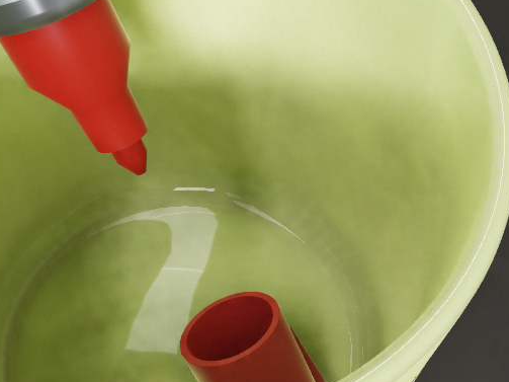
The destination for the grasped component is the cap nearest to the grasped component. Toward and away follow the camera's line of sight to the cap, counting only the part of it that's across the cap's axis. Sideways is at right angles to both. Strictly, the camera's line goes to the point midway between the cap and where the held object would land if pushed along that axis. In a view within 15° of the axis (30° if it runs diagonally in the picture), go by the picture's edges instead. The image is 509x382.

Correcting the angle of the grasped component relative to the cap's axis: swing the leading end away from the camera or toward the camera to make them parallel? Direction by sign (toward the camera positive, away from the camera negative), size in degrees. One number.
+1

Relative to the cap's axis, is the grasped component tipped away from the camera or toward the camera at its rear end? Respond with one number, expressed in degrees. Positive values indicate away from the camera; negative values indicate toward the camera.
-1
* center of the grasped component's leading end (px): (142, 173)
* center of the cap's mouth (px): (229, 326)
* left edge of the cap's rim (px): (187, 349)
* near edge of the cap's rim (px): (243, 351)
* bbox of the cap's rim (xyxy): [186, 295, 272, 360]
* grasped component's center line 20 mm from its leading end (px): (72, 50)
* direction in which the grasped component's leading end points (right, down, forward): [0.24, 0.76, 0.60]
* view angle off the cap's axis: 53°
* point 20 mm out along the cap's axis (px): (179, 234)
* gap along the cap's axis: 32 mm
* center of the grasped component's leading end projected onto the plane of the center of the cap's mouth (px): (226, 328)
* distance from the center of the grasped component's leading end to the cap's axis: 1 mm
